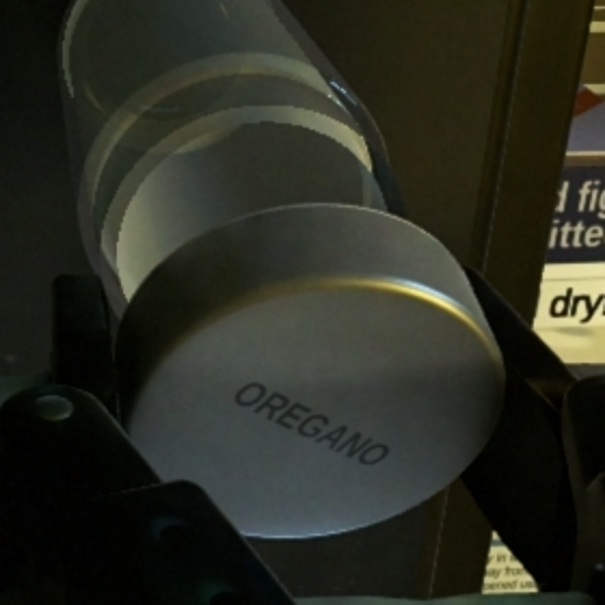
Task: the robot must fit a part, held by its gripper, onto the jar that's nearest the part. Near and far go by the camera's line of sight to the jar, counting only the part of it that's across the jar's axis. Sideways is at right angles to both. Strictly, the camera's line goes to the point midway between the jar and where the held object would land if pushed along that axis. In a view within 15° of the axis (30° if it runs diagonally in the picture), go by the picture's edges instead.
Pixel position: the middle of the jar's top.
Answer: (237, 210)

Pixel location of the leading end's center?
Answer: (291, 342)

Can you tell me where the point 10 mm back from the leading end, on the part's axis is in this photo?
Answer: (307, 400)

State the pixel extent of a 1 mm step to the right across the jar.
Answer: 7.3

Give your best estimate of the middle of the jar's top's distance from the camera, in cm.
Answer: 16.6 cm

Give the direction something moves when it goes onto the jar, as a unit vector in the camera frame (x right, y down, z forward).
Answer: [-0.04, -0.44, 0.90]

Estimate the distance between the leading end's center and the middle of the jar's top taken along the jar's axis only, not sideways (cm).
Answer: 2.0

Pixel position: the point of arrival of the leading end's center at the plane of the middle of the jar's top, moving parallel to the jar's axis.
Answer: (259, 266)

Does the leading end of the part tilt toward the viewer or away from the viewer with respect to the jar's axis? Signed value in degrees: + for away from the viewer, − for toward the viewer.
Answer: -11

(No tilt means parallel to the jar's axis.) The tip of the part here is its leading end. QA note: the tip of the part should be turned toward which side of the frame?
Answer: Left

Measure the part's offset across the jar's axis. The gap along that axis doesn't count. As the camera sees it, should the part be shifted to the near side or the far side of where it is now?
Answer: the near side

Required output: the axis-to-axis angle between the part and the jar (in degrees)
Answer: 13
